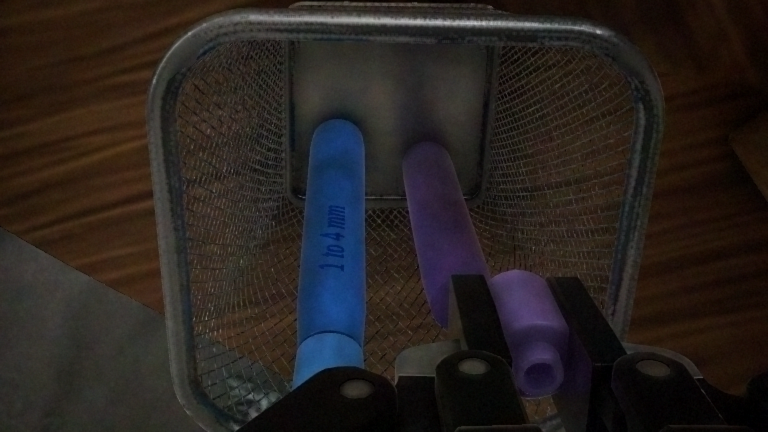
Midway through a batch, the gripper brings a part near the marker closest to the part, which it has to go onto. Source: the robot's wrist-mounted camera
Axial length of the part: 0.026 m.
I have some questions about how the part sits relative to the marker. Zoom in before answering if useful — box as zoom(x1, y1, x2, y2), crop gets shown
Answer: zoom(360, 142, 650, 432)
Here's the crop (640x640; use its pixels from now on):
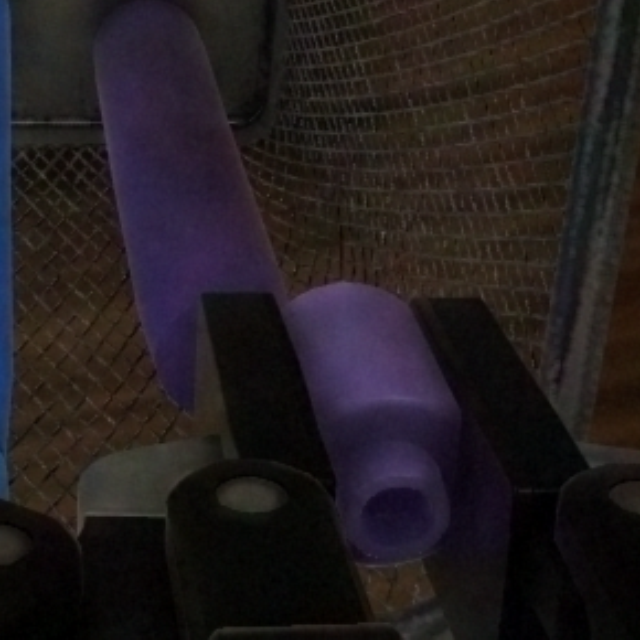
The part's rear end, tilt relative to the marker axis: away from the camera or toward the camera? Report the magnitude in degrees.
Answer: away, 1°
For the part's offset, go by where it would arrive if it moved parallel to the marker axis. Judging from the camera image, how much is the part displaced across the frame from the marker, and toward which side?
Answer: 11.2 mm toward the right
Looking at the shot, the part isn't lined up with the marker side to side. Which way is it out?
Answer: Right
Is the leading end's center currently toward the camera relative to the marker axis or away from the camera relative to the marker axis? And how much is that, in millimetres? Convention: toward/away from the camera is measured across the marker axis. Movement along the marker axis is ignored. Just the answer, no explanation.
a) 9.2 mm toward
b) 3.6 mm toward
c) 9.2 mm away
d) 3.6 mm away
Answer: a
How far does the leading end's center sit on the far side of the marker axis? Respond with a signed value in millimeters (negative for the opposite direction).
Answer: -9.2
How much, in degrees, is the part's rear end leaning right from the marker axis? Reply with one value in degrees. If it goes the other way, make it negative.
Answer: 0
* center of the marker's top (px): (227, 359)
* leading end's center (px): (340, 350)
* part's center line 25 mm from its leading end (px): (392, 512)
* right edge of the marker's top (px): (299, 340)
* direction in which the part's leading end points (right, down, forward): [-0.02, -0.44, 0.90]
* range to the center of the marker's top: 19.2 cm
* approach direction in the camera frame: [-0.03, -0.43, 0.90]
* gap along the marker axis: 18.1 mm
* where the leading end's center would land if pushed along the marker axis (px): (310, 260)
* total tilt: 1°
